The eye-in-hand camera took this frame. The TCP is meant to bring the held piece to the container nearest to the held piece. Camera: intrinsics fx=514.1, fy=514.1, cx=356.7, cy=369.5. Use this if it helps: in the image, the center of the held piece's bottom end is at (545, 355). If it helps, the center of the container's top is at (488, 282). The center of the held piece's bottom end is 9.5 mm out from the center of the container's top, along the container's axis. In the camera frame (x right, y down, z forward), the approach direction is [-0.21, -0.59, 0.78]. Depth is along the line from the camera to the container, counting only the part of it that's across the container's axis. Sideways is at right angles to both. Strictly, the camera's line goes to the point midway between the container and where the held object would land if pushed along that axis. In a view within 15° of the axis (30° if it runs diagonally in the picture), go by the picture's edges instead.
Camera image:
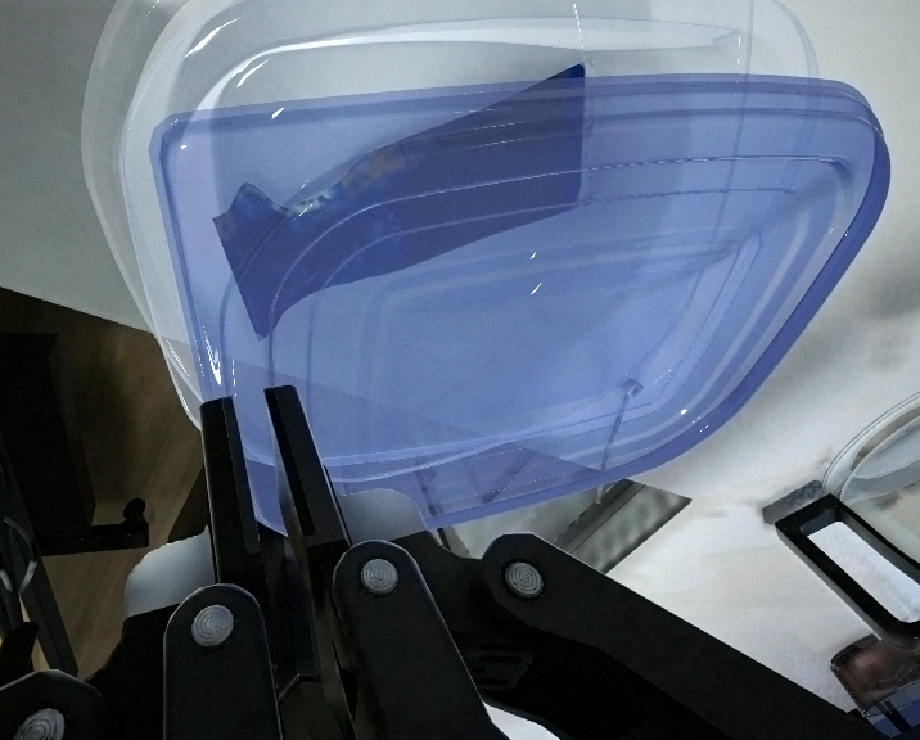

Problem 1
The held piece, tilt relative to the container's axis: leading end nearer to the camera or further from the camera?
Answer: Nearer
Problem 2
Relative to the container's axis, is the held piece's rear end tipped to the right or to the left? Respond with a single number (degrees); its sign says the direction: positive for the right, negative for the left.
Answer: +1
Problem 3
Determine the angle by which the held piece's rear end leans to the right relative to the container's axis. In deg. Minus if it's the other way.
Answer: +1
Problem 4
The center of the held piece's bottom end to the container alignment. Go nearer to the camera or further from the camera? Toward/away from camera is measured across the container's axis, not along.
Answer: Nearer
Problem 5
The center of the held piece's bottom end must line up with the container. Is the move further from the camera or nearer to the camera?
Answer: Nearer
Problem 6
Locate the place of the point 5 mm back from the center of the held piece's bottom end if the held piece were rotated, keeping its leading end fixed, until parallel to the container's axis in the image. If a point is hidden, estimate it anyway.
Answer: (556, 367)
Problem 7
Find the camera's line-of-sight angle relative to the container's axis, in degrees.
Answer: 38 deg
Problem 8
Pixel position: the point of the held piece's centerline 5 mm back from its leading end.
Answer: (557, 367)
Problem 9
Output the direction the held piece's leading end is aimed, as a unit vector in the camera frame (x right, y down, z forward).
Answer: [-0.28, -0.63, 0.72]
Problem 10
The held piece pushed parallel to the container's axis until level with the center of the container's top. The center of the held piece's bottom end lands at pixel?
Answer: (528, 334)
